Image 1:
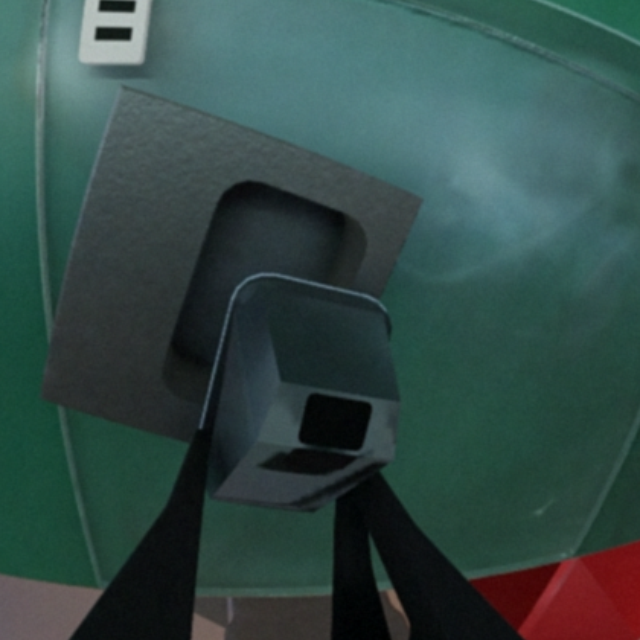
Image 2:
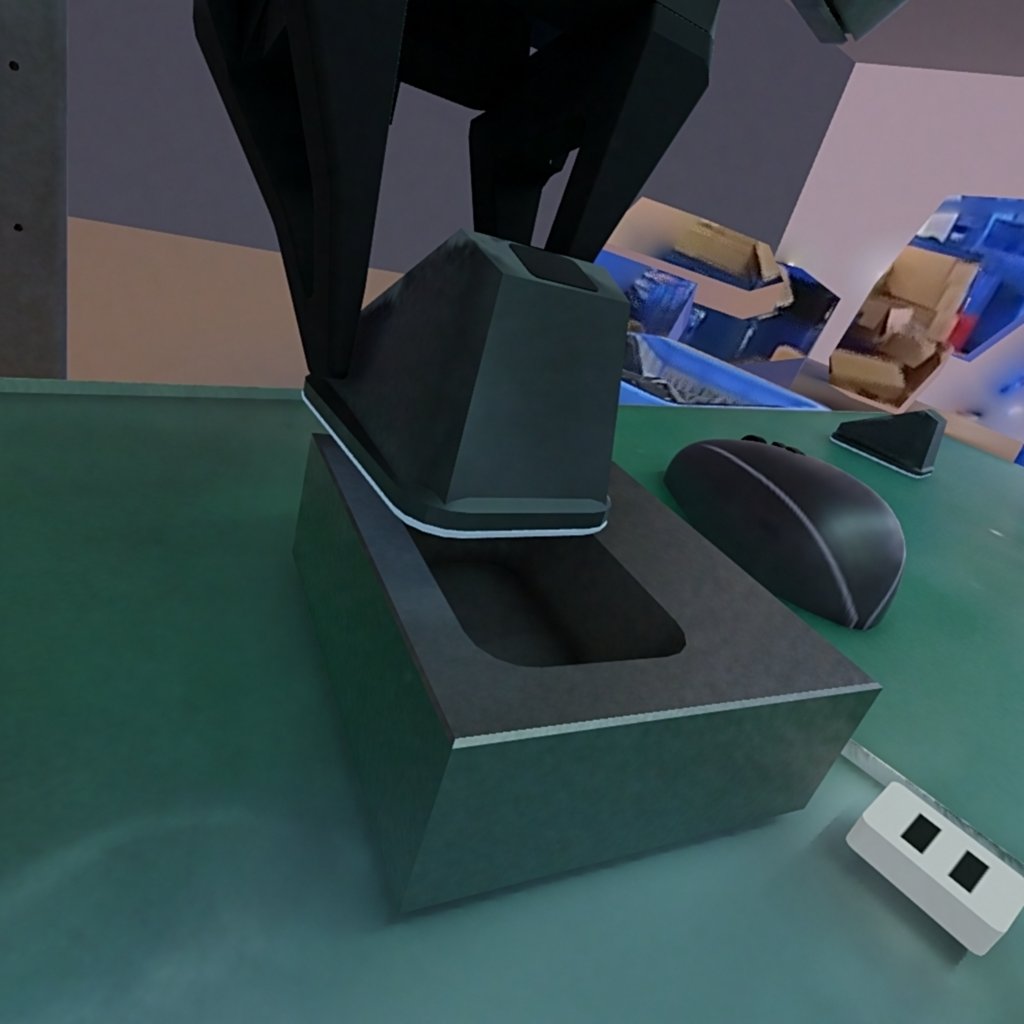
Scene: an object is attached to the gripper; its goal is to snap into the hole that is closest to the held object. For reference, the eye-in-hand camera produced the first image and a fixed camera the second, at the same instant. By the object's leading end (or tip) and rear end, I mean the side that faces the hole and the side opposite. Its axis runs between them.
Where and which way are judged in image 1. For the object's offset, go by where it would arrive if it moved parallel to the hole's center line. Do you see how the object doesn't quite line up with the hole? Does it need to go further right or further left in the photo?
It needs to go further left.
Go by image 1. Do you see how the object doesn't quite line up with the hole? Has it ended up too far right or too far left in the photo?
It's ended up too far right.
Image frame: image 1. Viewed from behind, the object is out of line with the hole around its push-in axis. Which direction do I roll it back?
Clockwise
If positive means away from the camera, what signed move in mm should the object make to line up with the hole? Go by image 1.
-22.4 mm
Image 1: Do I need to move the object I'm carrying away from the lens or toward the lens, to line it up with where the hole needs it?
I need to move it toward the lens.
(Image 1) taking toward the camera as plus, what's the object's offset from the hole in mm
-22.4 mm
